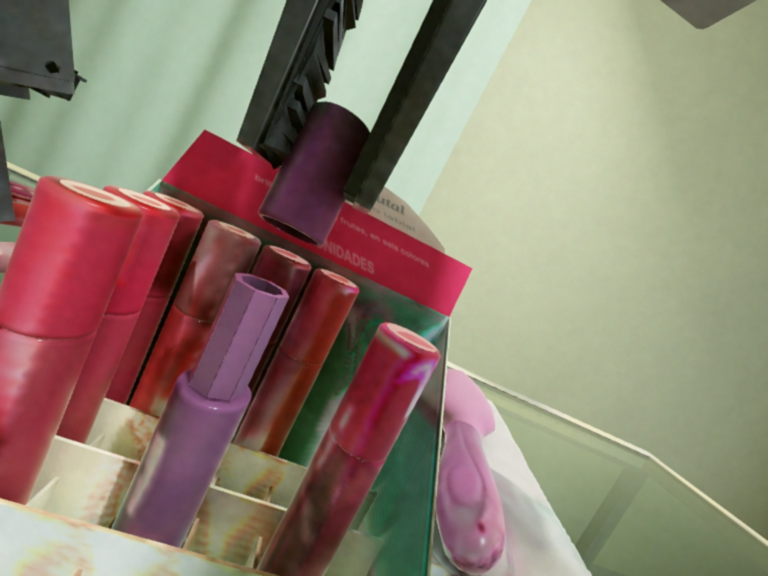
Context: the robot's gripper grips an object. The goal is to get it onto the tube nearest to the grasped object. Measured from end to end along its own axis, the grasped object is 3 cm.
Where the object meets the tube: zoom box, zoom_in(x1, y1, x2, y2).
zoom_in(140, 30, 440, 330)
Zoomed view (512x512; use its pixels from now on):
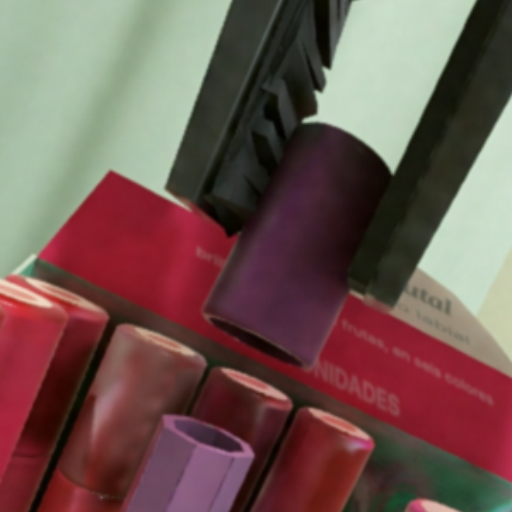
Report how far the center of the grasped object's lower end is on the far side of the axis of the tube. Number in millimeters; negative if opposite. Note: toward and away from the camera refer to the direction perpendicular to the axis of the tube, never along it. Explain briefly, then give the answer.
Leading end at (257, 343), tube at (209, 435)
Gap along the axis ≈ 13.5 mm
Pushed straight on, it lands at (218, 427)
Its miss has a component of 11.1 px away from the camera
Scale that way ≈ 1.74 px/mm
Offset = 11.1 / 1.74 = 6.4 mm
Final answer: +6.4
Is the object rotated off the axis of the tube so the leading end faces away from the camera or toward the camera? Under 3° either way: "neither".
toward
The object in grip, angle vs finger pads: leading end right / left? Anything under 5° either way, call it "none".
none
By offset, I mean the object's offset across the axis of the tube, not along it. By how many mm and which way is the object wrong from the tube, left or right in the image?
0.6 mm right
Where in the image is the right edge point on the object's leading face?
(311, 370)
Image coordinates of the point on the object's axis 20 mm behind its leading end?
(317, 221)
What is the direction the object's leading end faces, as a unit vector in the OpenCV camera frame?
[-0.41, 0.91, -0.09]
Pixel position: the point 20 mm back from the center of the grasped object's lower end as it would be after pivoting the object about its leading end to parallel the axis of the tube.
(317, 212)
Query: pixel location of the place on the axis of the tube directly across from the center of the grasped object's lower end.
(251, 344)
